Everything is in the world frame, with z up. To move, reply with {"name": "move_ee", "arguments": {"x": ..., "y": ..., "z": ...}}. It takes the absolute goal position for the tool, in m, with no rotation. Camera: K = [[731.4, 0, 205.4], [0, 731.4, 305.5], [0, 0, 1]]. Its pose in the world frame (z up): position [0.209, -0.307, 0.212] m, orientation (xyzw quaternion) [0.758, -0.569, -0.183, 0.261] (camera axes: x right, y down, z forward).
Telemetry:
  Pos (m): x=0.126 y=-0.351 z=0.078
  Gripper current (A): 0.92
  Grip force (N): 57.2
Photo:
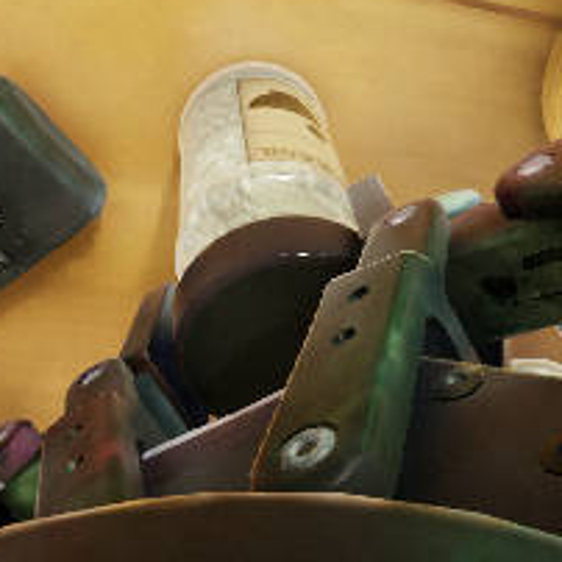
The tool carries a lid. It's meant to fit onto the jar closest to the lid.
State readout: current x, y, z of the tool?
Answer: x=0.126 y=-0.351 z=0.078

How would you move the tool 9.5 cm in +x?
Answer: {"name": "move_ee", "arguments": {"x": 0.221, "y": -0.351, "z": 0.078}}

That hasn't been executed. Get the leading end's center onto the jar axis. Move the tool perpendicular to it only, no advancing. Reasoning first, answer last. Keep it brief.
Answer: Now at x=0.126 y=-0.351 z=0.078
Move by x=-0.003 y=-0.001 z=0.000
x: 0.126 - 0.003 = 0.123
y: -0.351 - 0.001 = -0.352
z: 0.078 + 0.000 = 0.078
=> {"name": "move_ee", "arguments": {"x": 0.123, "y": -0.352, "z": 0.078}}
